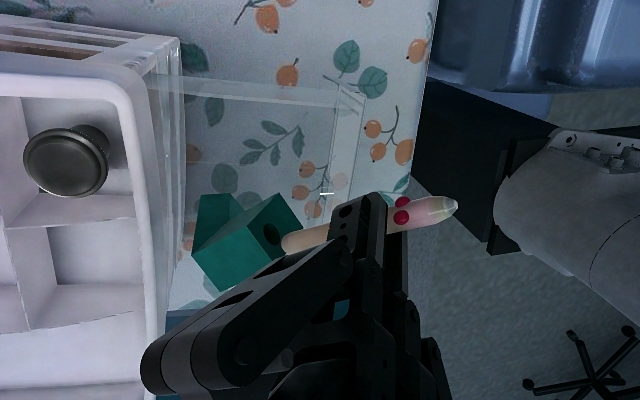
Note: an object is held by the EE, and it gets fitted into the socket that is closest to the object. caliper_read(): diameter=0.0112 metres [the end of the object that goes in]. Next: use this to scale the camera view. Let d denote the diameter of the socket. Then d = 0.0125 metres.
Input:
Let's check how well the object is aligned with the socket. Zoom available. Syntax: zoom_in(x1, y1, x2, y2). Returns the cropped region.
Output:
zoom_in(230, 200, 330, 300)
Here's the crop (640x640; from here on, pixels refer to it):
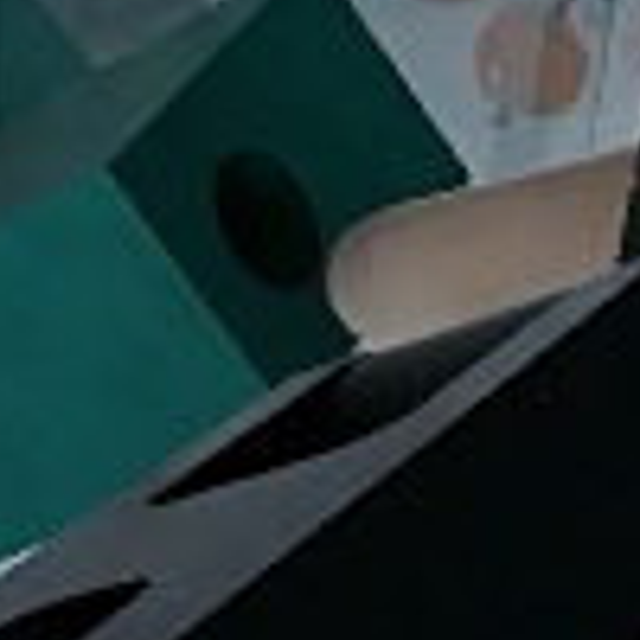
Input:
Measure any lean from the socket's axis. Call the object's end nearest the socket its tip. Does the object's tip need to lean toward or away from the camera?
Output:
It needs to lean toward the camera.
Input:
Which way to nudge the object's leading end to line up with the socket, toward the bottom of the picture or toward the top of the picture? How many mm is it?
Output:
up, 8.0 mm
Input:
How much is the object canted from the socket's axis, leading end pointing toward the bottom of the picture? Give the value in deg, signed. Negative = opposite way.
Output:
-8
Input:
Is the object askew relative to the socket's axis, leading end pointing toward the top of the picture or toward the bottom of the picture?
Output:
up
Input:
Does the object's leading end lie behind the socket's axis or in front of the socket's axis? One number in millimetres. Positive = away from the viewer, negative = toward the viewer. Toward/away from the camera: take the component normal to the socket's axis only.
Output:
1.0
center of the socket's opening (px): [268, 218]
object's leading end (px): [346, 289]
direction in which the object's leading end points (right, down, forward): [-0.77, 0.24, 0.59]
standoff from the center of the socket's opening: 3.4 mm
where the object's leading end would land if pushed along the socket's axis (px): [315, 303]
